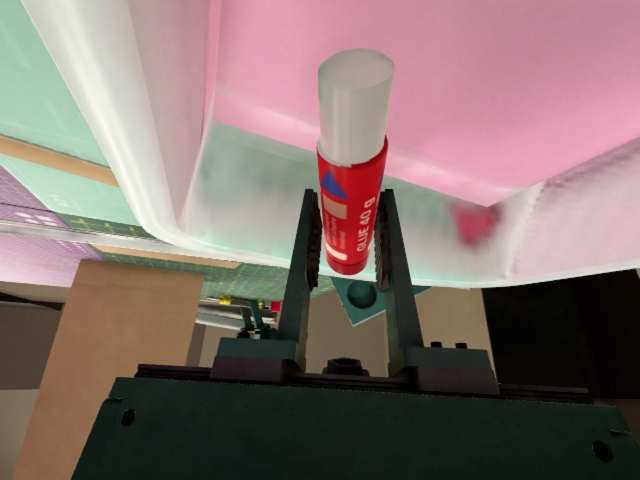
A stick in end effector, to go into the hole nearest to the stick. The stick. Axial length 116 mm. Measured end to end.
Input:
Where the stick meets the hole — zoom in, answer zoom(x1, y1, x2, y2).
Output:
zoom(230, 110, 490, 370)
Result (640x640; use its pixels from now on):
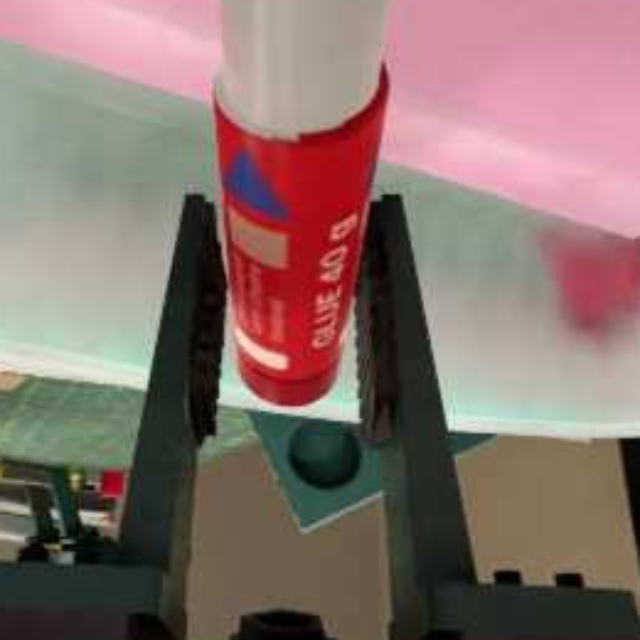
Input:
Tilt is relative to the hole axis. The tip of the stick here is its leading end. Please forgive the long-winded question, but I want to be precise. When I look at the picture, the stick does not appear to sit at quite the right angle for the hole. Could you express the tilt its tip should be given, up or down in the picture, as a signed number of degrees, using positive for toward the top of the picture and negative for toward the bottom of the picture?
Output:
+12°
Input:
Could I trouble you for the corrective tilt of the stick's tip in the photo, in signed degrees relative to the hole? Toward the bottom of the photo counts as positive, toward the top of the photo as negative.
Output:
-12°
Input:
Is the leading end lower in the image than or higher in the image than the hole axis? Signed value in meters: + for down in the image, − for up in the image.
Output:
-0.0050
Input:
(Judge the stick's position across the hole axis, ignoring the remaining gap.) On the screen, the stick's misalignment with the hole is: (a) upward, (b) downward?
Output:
(a) upward
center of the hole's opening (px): [323, 450]
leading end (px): [287, 360]
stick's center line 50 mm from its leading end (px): [280, 238]
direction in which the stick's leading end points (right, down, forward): [0.11, 0.55, 0.83]
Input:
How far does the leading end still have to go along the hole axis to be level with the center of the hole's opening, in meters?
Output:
Hard to tell from nearly end-on: roughly 0.0810 to 0.1100 m. A look from the side would help.
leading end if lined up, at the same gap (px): [326, 376]
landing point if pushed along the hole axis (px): [297, 438]
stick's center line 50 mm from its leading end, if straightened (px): [277, 282]
